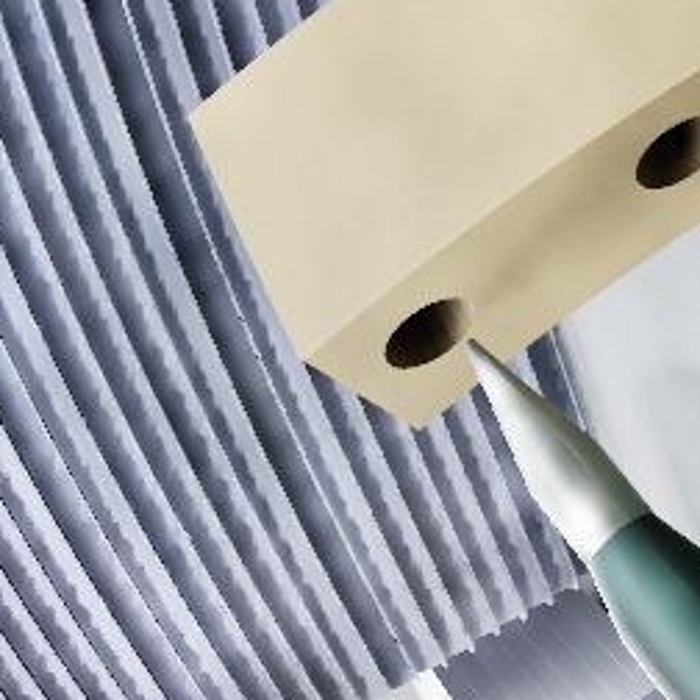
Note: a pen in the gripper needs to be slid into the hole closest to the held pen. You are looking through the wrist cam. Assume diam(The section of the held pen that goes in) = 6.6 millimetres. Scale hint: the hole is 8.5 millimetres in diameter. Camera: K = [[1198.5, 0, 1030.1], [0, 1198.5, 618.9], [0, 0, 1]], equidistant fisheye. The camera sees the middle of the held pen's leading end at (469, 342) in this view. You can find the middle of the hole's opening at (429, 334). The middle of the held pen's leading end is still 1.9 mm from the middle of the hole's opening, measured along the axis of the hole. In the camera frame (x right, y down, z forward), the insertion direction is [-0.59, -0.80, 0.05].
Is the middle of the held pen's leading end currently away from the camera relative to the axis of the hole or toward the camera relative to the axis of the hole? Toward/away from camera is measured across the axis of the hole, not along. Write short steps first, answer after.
Leading end at (469, 342), hole at (429, 334)
Gap along the axis ≈ 1.9 mm
Pushed straight in, it lands at (459, 325)
Its miss has a component of 9.0 px away from the camera
Scale that way ≈ 5.94 px/mm
Offset = 9.0 / 5.94 = 1.5 mm
So: Away

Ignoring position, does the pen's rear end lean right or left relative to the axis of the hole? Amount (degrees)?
Right, 5°
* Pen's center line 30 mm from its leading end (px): (682, 615)
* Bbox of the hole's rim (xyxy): [384, 298, 474, 368]
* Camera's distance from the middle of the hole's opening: 10.3 cm
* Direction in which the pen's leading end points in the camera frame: [-0.66, -0.75, 0.04]
